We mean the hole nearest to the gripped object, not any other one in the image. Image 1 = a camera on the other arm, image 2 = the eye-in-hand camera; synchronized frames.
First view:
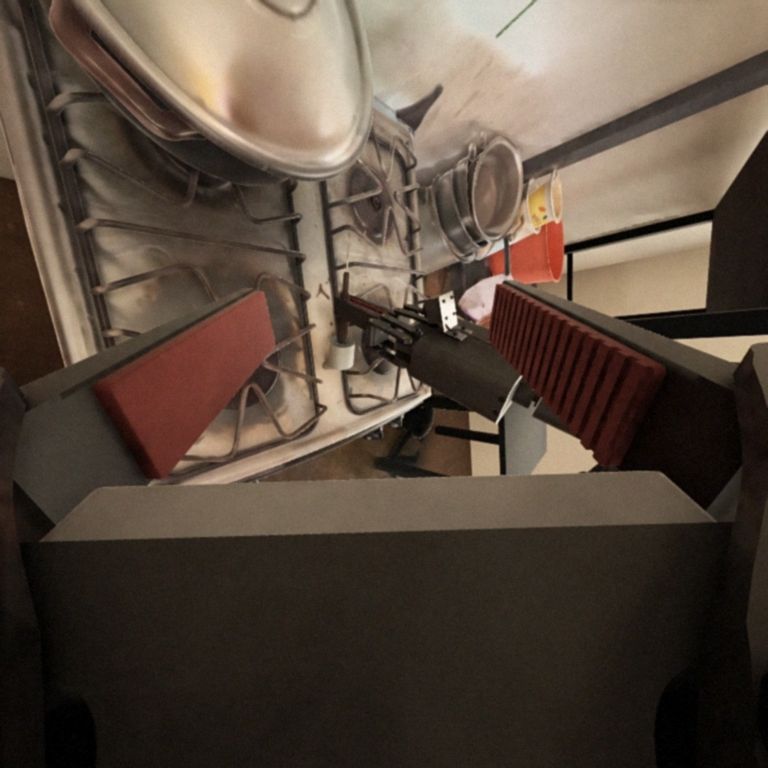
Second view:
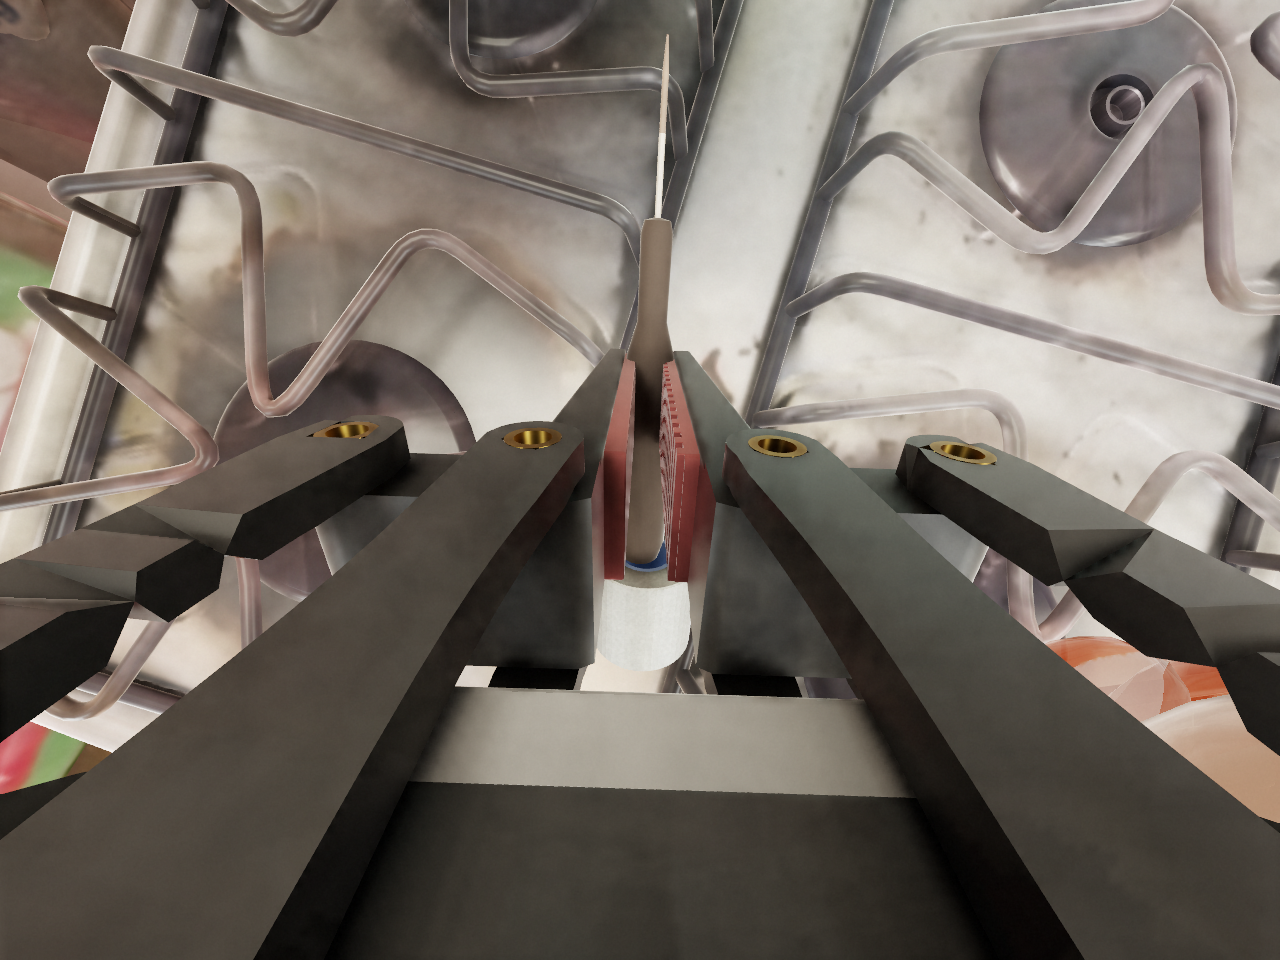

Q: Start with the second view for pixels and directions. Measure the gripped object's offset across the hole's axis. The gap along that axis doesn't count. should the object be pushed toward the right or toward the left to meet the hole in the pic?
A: toward the right

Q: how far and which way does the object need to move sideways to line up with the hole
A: 1.9 mm right

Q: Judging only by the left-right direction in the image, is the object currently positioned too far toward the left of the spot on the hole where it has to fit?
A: Yes

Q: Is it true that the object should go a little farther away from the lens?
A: Yes

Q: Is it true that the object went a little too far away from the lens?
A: No
